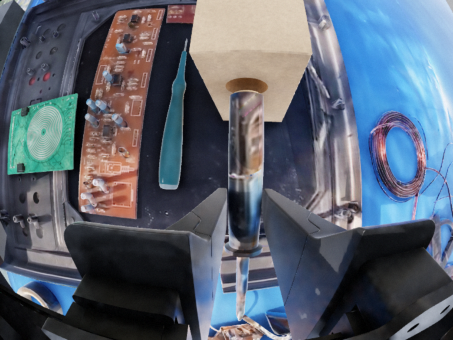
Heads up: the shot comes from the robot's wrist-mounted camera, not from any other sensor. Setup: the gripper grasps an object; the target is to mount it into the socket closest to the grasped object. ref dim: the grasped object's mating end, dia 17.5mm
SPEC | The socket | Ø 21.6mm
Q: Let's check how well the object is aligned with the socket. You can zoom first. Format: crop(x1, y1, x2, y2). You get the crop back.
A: crop(180, 70, 350, 240)
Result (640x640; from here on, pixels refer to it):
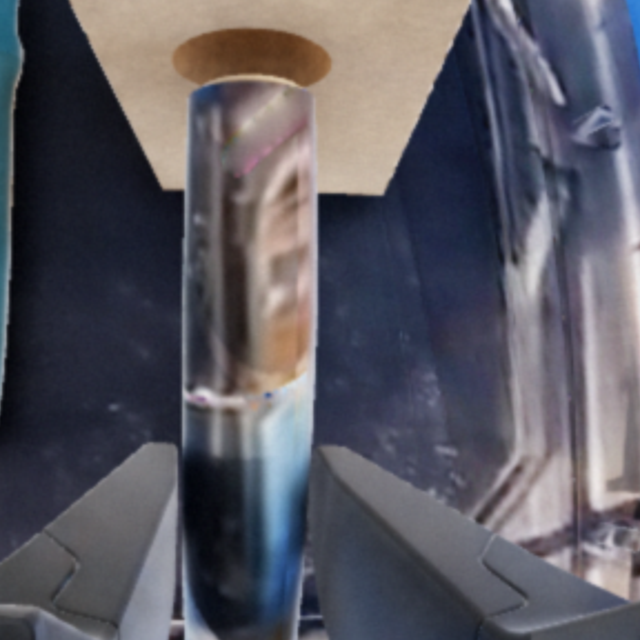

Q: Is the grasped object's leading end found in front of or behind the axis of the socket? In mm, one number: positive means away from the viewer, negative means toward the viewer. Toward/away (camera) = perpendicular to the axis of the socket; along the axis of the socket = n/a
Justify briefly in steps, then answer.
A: Leading end at (251, 89), socket at (251, 63)
Gap along the axis ≈ 3.6 mm
Pushed straight in, it lands at (251, 65)
Its miss has a component of 1.9 px away from the viewer
Scale that way ≈ 3.01 px/mm
Offset = 1.9 / 3.01 = 0.6 mm
Answer: +0.6

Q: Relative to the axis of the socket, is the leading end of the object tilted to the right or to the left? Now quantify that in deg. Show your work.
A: Leading end at (251, 89)
50 mm back along its center line: (246, 462)
If it were straight, that would be at (239, 466)
The difference has a component of 6.9 px to the right
At about 7.73 px/mm, that's 6.9 / 7.73 = 0.9 mm
Its tail end leans asin(0.9 / 50) = 1° that way, so its leading end points to the left
Answer: 1° left

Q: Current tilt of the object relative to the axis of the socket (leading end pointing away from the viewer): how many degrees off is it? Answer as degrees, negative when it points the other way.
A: -6

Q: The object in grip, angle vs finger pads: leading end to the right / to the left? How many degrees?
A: 0°

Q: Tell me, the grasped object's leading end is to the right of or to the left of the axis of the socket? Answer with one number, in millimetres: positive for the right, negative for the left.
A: 0.0
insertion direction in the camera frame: [0.04, -1.00, 0.05]
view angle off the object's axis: 73°
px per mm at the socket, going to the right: 7.4
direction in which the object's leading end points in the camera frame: [0.02, -1.00, -0.04]
